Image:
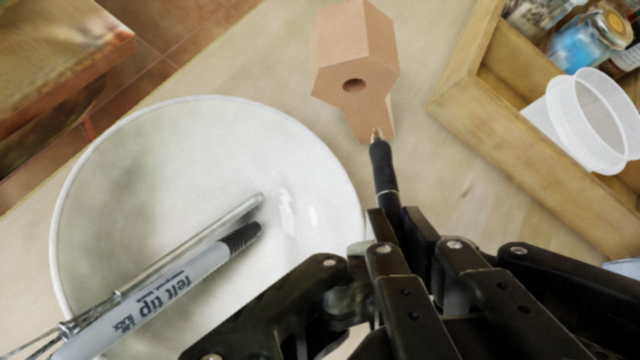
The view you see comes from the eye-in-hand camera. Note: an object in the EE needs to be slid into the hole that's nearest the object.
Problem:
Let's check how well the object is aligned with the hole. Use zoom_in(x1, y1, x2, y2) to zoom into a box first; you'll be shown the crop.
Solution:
zoom_in(290, 60, 460, 230)
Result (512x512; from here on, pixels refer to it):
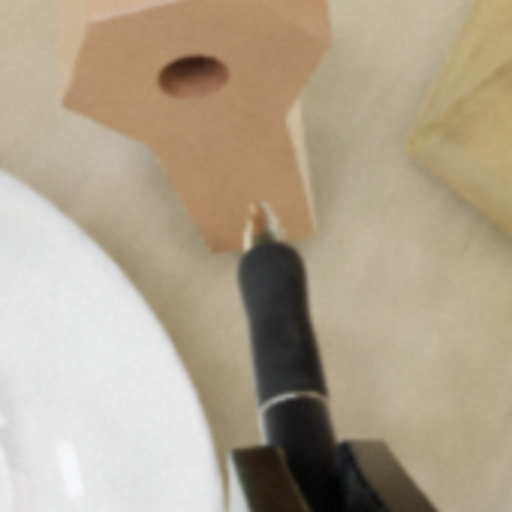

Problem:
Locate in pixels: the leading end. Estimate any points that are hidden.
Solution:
x=258, y=204

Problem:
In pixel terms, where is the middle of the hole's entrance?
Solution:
x=193, y=77

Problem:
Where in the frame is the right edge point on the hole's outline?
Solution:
x=229, y=72

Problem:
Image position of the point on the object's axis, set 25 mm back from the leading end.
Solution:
x=277, y=309

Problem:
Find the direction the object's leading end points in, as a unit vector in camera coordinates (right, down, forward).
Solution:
[-0.03, -0.79, 0.61]

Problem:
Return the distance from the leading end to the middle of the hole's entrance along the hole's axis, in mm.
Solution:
30.6

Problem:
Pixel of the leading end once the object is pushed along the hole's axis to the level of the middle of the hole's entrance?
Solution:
x=243, y=64

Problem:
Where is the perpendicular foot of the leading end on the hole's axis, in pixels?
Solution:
x=206, y=216

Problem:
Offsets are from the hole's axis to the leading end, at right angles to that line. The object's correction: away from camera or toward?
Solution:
Away from the camera.

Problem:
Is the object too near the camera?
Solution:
Yes

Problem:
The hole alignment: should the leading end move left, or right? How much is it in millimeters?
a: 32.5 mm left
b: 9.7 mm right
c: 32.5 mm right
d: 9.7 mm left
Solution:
d

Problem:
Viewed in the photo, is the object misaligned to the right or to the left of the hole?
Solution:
Right

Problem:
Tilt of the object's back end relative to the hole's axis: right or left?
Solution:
right

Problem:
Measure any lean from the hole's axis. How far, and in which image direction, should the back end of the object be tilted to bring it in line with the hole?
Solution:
2° to the left

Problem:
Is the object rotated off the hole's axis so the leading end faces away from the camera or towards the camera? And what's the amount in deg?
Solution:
16° away
